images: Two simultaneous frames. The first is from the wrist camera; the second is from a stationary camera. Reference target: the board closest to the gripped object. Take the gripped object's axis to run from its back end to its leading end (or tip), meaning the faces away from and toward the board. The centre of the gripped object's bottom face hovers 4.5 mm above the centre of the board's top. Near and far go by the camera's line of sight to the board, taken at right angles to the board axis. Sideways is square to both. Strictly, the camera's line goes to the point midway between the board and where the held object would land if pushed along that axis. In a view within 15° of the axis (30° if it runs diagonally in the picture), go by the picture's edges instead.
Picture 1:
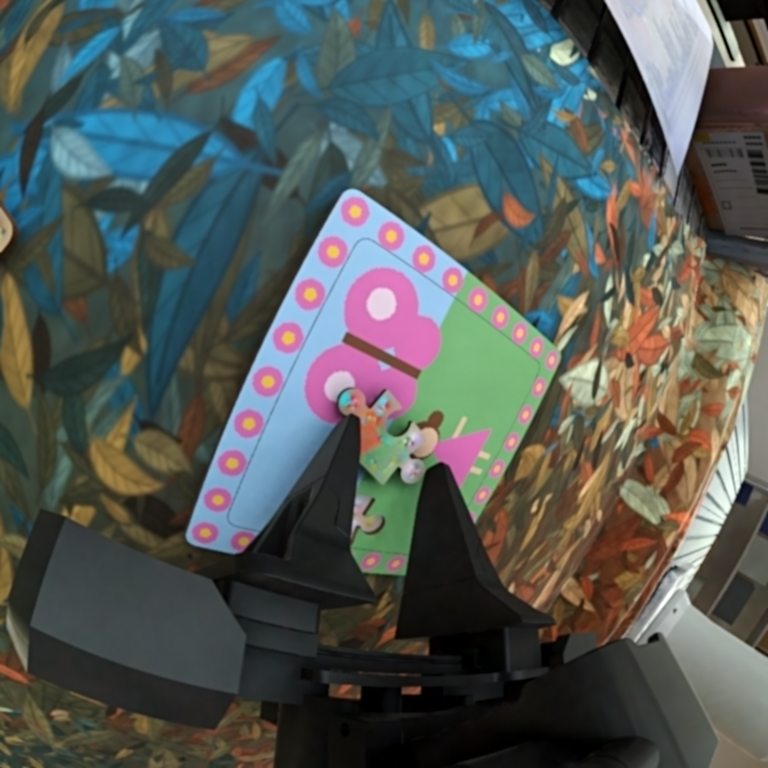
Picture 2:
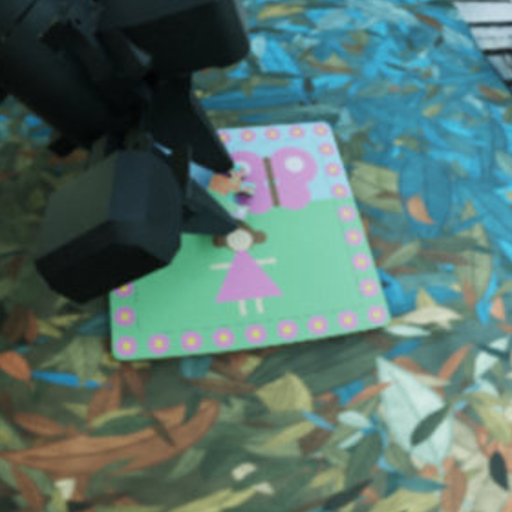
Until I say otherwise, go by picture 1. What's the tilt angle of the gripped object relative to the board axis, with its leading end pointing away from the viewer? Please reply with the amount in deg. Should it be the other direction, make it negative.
6.3

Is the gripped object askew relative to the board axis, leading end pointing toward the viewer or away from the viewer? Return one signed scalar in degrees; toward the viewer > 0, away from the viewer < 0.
-6.3

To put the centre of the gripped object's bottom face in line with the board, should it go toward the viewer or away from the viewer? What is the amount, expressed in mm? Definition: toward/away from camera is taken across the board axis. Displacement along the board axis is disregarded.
14.3 mm away

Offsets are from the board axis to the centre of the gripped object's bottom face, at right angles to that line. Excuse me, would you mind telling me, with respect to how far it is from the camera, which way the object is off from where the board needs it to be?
Too near the camera
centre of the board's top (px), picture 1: (409, 437)
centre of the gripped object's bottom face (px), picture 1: (382, 437)
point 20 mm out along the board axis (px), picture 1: (435, 457)
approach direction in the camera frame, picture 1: [-0.46, -0.29, 0.84]
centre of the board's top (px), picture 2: (237, 225)
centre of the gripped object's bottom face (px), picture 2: (228, 199)
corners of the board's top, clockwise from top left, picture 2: (109, 136), (328, 121), (393, 324), (112, 361)
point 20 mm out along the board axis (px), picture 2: (238, 207)
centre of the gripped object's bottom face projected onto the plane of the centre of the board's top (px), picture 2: (227, 203)
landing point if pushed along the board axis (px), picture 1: (377, 433)

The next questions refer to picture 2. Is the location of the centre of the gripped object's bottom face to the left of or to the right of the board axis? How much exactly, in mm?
6.3 mm left

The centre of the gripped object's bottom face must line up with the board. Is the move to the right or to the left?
right

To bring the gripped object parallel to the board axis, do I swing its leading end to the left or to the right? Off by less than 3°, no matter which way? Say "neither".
neither
